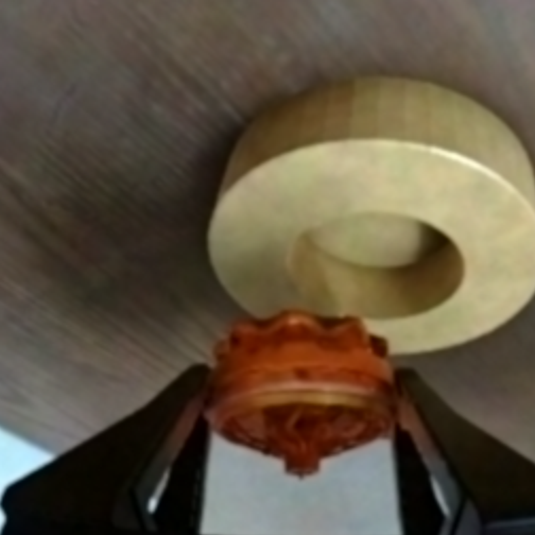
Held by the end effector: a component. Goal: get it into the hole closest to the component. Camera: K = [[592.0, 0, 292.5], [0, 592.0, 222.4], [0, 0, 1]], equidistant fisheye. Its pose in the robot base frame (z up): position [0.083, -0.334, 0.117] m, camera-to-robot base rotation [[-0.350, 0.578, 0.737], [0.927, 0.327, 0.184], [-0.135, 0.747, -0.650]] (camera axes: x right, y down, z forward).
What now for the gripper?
Swing the component's rear end 8 degrees to the left and 3 degrees nearer to the camera, pivoting on its leading end. Shift the component 19 mm to the right and 6 mm nearer to the camera. Then guide it straight in.
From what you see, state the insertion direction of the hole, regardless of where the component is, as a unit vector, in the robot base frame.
[0.00, 0.00, -1.00]
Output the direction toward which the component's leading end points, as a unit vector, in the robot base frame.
[-0.01, -0.15, -0.99]
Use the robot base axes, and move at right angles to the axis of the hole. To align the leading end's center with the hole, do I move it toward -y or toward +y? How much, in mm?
16 mm +y
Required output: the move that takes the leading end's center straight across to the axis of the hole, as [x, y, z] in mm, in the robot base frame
[-12.4, 15.9, 0.0]
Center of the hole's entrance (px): (375, 272)
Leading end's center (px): (301, 350)
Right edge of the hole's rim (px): (463, 280)
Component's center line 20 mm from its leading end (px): (301, 417)
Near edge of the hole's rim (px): (386, 211)
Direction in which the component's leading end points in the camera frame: [0.00, -0.79, 0.61]
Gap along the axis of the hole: 26 mm
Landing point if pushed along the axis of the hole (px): (311, 276)
